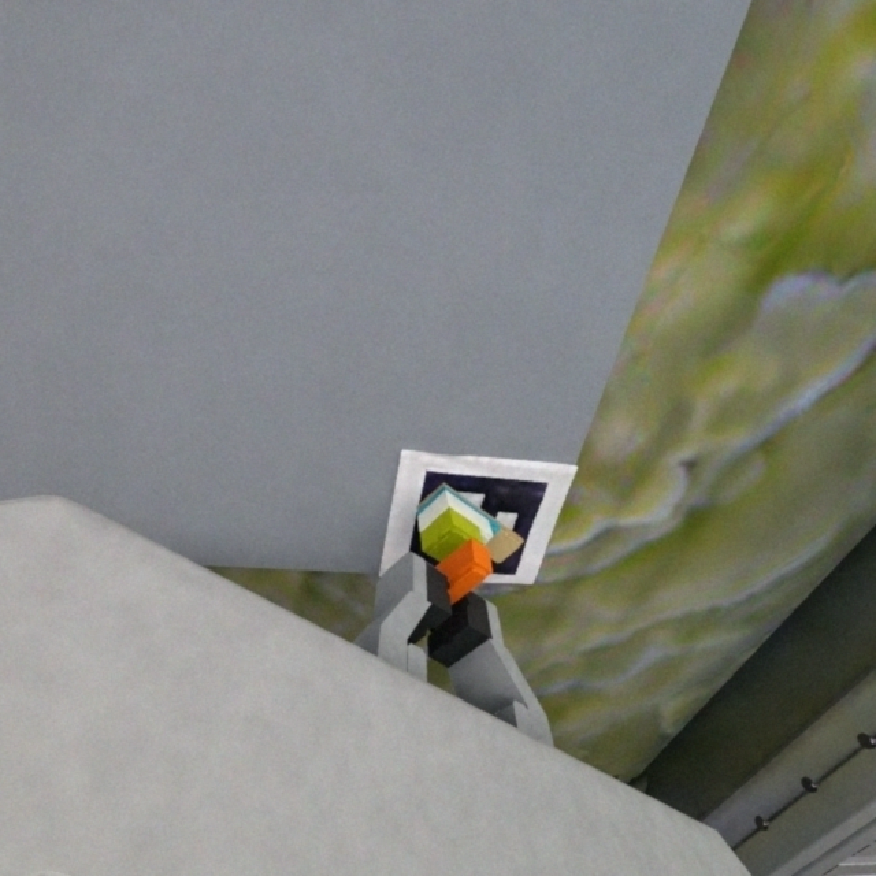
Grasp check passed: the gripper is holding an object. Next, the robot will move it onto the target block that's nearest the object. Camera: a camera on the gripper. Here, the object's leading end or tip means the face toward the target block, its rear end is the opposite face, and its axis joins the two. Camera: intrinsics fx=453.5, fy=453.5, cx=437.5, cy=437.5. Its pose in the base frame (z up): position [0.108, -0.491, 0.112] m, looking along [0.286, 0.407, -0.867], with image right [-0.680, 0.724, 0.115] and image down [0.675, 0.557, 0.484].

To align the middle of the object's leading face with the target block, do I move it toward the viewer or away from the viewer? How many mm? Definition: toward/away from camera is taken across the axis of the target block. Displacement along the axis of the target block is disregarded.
Away, 2.7 mm
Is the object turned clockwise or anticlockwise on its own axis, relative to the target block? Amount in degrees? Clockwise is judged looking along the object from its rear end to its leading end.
Anticlockwise, 1 degree
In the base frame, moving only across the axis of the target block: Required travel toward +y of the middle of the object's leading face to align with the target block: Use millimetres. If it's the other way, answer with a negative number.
4.6
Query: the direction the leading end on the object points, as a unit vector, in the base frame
[-0.08, 0.06, -0.99]
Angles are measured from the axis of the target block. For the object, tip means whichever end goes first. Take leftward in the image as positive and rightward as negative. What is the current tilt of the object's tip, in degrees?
-6°
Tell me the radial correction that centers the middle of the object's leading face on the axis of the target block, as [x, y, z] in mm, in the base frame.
[-1.4, 4.6, 0.0]
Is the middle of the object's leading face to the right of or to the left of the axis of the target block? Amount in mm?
Left, 3.9 mm
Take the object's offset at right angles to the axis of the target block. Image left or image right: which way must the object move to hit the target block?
Image right
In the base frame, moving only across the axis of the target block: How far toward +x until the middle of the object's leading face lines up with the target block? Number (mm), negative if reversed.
-1.4
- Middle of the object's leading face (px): (446, 570)
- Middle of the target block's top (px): (454, 551)
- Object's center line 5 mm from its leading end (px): (446, 582)
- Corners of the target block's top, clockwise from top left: (426, 554), (454, 529), (482, 548), (454, 571)
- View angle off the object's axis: 47 degrees
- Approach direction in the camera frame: [-0.12, -0.48, 0.87]
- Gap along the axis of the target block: 10.6 mm
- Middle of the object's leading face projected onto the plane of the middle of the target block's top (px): (442, 548)
